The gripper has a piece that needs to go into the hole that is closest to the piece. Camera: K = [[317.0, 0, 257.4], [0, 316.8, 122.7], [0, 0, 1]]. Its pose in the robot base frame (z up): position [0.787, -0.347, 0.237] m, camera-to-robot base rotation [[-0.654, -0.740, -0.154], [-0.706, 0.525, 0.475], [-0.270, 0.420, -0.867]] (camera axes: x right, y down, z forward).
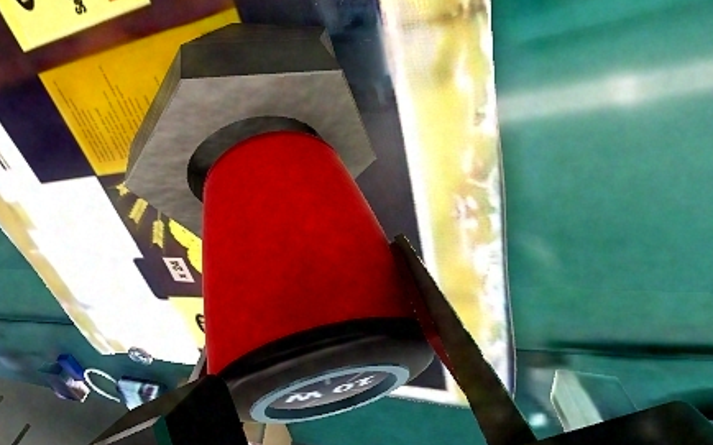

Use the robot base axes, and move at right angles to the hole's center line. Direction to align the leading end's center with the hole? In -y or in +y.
+y

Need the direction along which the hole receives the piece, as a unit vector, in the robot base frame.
[0.47, 0.15, -0.87]

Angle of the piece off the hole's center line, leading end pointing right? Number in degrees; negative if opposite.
0.6

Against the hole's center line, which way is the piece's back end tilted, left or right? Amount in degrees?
Left, 0.6°

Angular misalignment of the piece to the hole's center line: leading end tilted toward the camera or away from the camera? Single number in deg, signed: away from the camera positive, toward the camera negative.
3.4

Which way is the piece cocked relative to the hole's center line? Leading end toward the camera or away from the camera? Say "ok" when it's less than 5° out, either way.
ok

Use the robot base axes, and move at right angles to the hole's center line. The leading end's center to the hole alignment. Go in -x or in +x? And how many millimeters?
+x, 3.7 mm

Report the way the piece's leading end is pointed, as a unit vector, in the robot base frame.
[0.42, 0.18, -0.89]

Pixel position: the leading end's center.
x=273, y=184

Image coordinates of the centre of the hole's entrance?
x=258, y=171

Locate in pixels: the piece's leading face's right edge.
x=340, y=166

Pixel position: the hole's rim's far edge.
x=269, y=210

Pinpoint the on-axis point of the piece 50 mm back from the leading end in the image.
x=298, y=275

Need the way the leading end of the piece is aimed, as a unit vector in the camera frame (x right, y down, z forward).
[-0.16, -0.59, 0.79]

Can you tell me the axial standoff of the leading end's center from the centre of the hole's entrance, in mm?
10.0 mm

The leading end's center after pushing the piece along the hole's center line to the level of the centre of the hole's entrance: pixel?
x=269, y=170

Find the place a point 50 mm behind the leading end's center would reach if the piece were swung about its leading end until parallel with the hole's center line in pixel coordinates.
x=300, y=278
